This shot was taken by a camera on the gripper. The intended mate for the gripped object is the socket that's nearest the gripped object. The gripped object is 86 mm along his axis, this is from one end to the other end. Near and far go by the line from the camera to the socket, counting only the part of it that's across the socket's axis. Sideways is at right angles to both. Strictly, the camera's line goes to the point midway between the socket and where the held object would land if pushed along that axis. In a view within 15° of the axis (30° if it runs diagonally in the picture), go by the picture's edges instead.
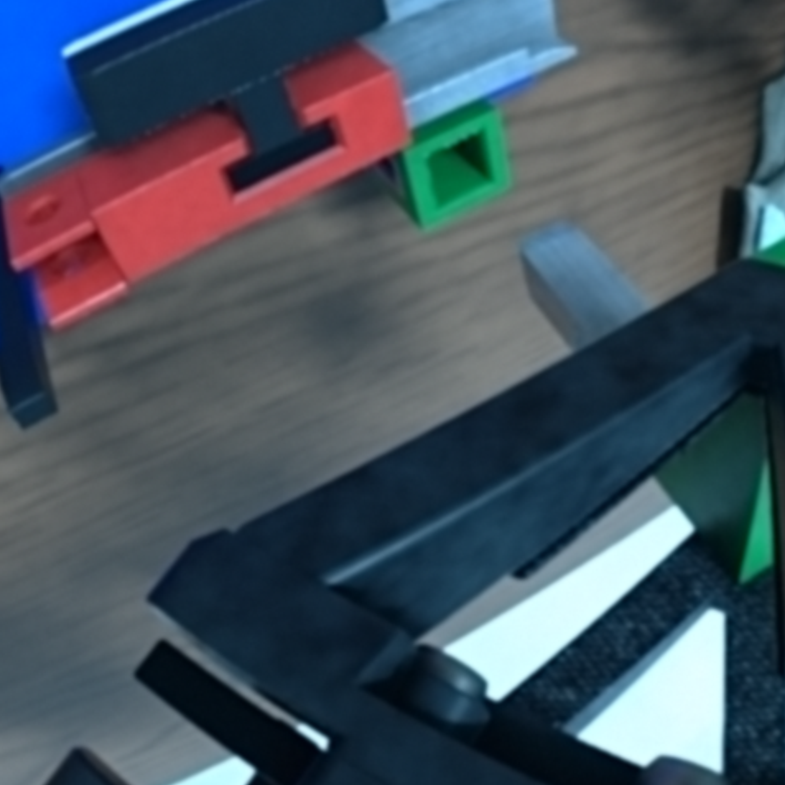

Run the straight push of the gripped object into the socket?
Not yet. Swing the gripped object's back end 5 degrees toward the top of the picture and 3 degrees to the far side, pivoting on its leading end. Shift the gripped object 1.0 mm toward the top of the picture and 9.2 mm to the near side. Then slide it straight in.
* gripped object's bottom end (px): (541, 249)
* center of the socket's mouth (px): (460, 171)
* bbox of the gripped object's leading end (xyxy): [515, 219, 565, 277]
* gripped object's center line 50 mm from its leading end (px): (668, 396)
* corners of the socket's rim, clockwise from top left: (424, 157), (484, 129), (493, 183), (437, 211)
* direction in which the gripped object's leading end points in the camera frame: [-0.46, -0.55, 0.70]
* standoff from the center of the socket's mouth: 27.4 mm
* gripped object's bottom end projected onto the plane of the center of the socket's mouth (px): (477, 192)
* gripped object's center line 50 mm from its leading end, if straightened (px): (690, 383)
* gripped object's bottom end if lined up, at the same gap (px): (524, 227)
